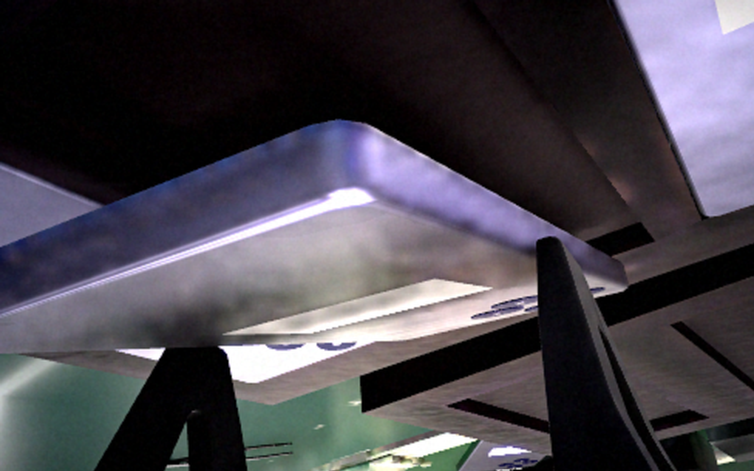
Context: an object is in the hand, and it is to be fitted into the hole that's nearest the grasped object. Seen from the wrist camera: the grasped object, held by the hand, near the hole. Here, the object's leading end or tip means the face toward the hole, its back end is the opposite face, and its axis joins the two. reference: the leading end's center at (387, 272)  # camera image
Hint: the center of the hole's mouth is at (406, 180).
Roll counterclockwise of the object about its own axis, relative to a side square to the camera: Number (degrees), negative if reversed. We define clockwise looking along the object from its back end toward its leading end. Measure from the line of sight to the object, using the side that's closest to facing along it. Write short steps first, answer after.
Across its leading end, its midline runs from (247, 310) to (560, 225)
Square to the camera, that would run from (212, 304) to (561, 239)
So it's rolled about 26° counterclockwise
So: +26
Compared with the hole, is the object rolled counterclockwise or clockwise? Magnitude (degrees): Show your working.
Across its leading end, its midline runs from (247, 310) to (560, 225)
Matched to the hole, that would run from (254, 310) to (556, 223)
So it's rolled about 4° clockwise
So: 4 deg clockwise
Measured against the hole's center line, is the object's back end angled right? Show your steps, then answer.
Leading end at (387, 272)
10 mm back along its center line: (396, 318)
If it were straight, that would be at (393, 316)
The difference has a component of 2.7 px right
At about 4.83 px/mm, that's 2.7 / 4.83 = 0.6 mm
Its back end leans asin(0.6 / 10) = 3° that way, so its leading end points left
So: yes
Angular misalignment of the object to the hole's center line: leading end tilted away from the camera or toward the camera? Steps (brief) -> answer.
Leading end at (387, 272)
10 mm back along its center line: (396, 318)
If it were straight, that would be at (393, 316)
The difference has a component of 4.7 px away from the camera
At about 1.78 px/mm, that's 4.7 / 1.78 = 2.6 mm
Its back end leans asin(2.6 / 10) = 15° that way, so its leading end points toward the camera
So: toward
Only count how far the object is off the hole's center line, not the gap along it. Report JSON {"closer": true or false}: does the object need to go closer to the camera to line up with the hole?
{"closer": false}
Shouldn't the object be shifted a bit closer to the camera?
No
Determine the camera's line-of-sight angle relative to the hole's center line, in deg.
57
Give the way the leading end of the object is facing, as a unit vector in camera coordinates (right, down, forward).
[-0.18, -0.96, 0.20]
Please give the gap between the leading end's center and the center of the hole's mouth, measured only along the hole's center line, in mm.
25.2
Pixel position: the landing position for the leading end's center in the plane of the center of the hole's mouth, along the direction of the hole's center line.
(375, 173)
